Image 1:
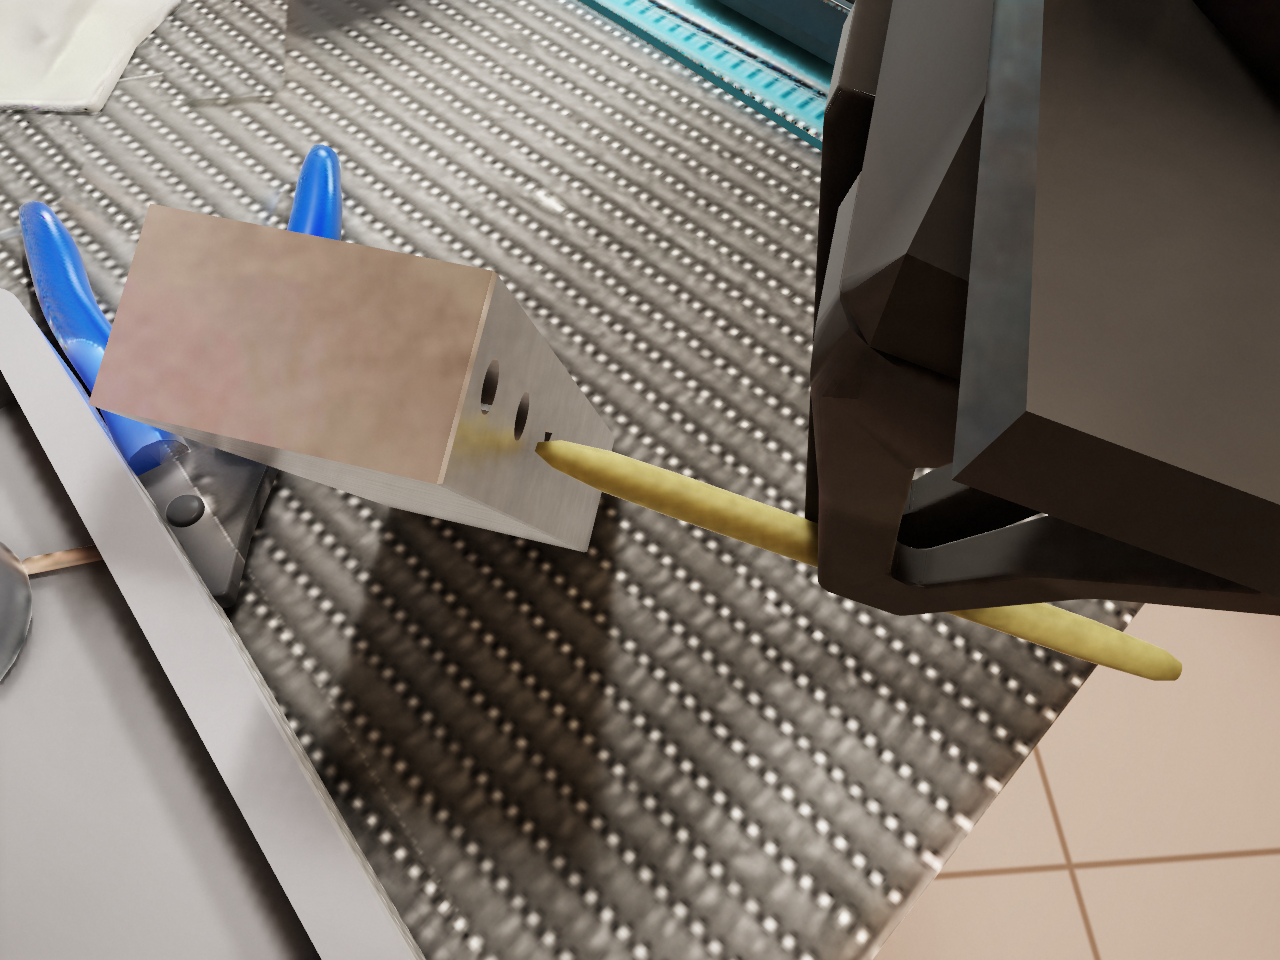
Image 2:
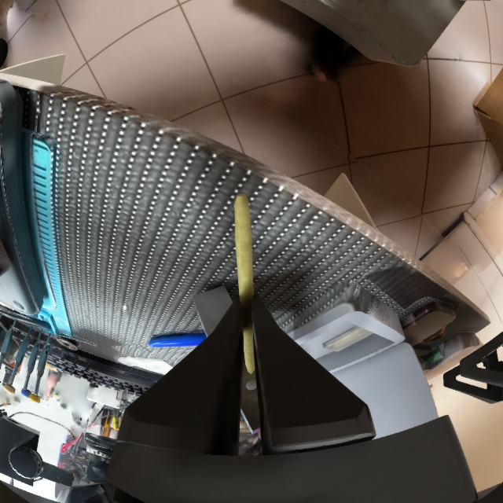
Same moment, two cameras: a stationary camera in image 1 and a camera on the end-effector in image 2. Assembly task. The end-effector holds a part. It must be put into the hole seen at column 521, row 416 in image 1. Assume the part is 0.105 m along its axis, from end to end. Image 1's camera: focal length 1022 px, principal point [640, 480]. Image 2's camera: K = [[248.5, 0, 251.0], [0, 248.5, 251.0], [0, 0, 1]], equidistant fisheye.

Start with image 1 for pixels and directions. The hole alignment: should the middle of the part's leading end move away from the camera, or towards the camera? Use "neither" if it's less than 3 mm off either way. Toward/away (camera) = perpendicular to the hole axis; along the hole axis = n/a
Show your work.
Image 1: leading end at [536, 446], hole at [521, 416]
Image 2: leading end at [251, 372], hole at [251, 385]
Let g be the gap along the axis, d the offset away from image 1's camera, and s the offset downward in image 1
s ≈ 3.8 mm
In image 1 it looks 2.9 mm out along the axis: 0.97 g + 0.26 d = 2.9
In image 2 it looks 7.6 mm out along the axis: 0.24 g + 0.81 d + 0.54 s = 7.6
Solving: g = 1.3 mm, d = 6.5 mm
Answer: Towards
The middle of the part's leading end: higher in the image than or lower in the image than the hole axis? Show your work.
Leading end at [536, 446], hole at [521, 416]
Gap along the axis ≈ 1.3 mm
Pushed straight in, it lands at [527, 444]
Its miss has a component of 26.9 px down in the image
Scale that way ≈ 7.05 px/mm
Offset = 26.9 / 7.05 = 3.8 mm
Answer: Lower
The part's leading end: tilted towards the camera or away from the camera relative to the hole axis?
Towards
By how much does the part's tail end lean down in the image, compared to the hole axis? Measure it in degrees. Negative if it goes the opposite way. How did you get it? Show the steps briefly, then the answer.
Leading end at [536, 446]
50 mm back along its center line: [852, 557]
If it were straight, that would be at [880, 522]
The difference has a component of 42.6 px down in the image
At about 6.93 px/mm, that's 42.6 / 6.93 = 6.1 mm
Its tail end leans asin(6.1 / 50) = 7° that way, so its leading end points up in the image
Answer: 7
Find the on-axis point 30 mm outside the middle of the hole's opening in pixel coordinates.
[733, 461]
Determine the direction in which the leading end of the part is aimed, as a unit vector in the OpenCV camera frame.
[-0.94, -0.33, -0.11]
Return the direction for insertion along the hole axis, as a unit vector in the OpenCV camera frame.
[-0.97, -0.21, 0.14]
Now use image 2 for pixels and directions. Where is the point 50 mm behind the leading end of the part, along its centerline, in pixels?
[247, 314]
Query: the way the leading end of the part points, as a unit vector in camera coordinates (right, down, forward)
[0.03, 0.87, 0.50]
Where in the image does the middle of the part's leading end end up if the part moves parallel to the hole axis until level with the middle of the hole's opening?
[251, 373]
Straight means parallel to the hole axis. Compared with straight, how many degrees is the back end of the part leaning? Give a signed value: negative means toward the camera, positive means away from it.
+16°
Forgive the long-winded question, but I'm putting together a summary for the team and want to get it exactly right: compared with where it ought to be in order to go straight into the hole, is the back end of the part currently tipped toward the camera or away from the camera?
Away
